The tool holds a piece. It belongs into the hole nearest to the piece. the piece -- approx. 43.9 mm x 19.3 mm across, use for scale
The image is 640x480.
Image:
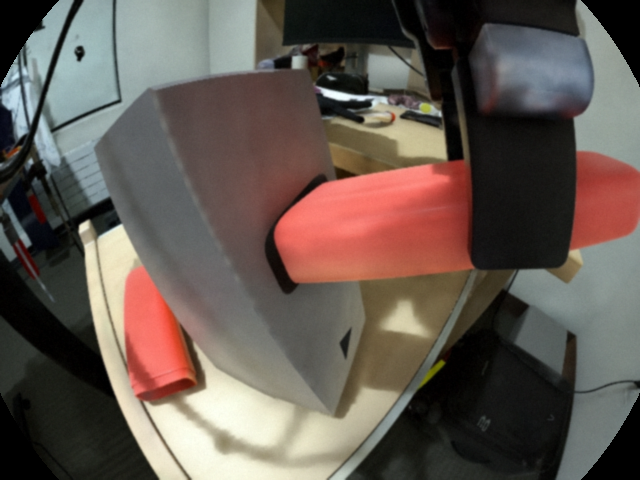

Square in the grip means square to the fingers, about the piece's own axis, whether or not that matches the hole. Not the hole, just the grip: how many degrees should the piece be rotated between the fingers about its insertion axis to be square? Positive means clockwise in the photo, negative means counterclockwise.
7.4°

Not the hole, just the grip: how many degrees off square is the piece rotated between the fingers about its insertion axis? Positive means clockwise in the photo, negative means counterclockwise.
-7.4°

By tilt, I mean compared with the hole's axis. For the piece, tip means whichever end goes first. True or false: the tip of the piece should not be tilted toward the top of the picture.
False

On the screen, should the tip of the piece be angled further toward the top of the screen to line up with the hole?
Yes

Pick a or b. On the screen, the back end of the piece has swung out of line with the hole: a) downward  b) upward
b

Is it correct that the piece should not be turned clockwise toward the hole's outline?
Yes
